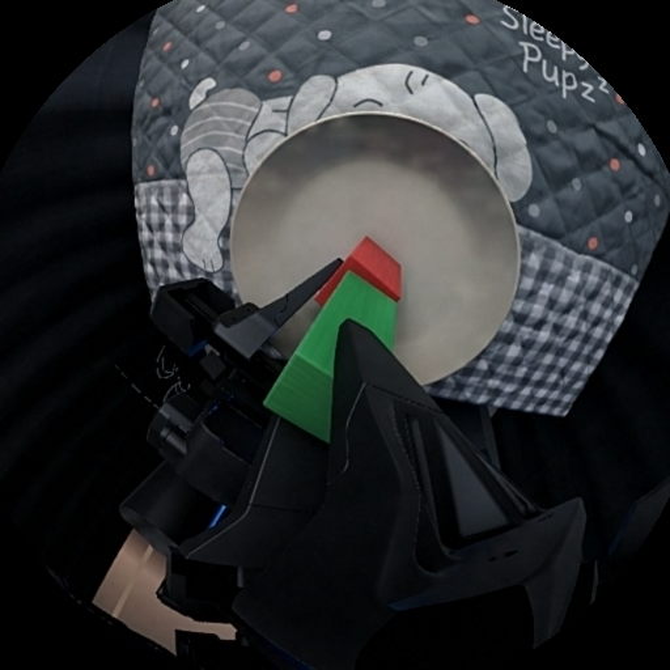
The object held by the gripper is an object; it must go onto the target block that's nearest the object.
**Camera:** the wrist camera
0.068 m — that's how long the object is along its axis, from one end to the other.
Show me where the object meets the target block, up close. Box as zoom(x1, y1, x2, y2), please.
zoom(200, 200, 470, 470)
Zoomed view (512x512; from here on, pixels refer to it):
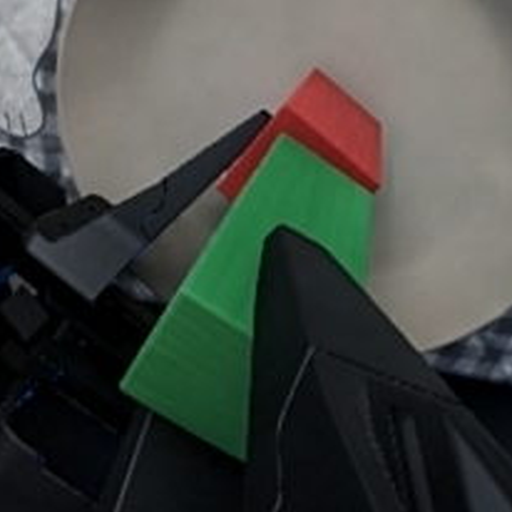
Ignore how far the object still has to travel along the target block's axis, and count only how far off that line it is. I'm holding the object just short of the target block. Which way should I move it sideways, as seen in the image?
Left.
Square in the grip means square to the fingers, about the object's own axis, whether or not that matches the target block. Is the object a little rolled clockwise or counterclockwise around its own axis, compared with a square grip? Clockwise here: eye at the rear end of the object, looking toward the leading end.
counterclockwise
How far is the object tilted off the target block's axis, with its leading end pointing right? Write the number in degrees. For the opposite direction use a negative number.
0
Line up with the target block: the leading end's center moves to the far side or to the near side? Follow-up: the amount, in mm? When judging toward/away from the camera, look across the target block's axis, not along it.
3.1 mm to the near side
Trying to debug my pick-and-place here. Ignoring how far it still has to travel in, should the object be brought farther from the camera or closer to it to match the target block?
Closer
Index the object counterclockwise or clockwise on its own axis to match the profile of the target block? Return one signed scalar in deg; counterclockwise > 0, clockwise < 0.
-6
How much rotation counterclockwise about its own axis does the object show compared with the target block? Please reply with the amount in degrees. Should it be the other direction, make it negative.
+6
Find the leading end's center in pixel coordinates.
(299,202)
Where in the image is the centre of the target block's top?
(295,187)
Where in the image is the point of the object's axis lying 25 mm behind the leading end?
(280,250)
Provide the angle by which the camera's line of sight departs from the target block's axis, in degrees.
26
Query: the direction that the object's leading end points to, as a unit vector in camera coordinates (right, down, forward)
[0.24, -0.52, 0.82]
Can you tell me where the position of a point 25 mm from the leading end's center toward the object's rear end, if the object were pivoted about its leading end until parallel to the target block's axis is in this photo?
(280,251)
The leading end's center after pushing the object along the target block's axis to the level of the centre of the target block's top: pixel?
(300,200)
